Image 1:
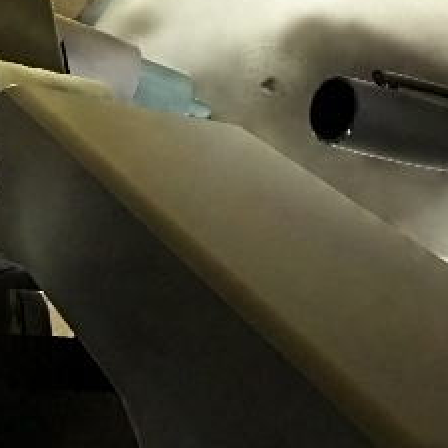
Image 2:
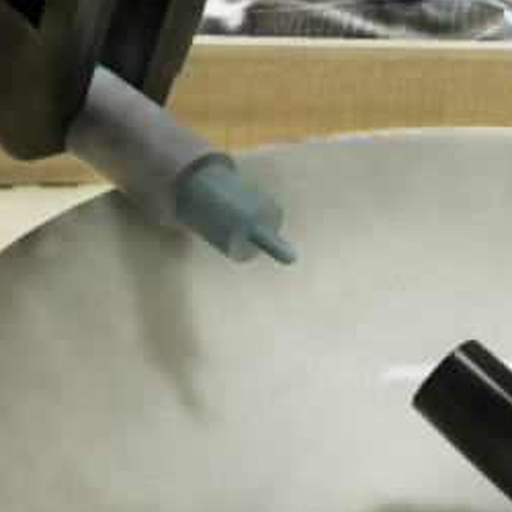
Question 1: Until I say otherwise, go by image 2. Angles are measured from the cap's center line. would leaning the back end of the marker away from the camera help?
no
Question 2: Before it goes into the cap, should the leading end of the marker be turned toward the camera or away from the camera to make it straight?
away
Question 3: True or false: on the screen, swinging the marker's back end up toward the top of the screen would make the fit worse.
False
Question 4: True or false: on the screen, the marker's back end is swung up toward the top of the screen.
False
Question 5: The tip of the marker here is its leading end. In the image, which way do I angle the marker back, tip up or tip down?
Tip down
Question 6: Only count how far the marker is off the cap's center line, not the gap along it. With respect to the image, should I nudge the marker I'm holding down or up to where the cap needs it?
up
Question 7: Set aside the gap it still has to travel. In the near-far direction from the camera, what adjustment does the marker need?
Move it farther from the camera.
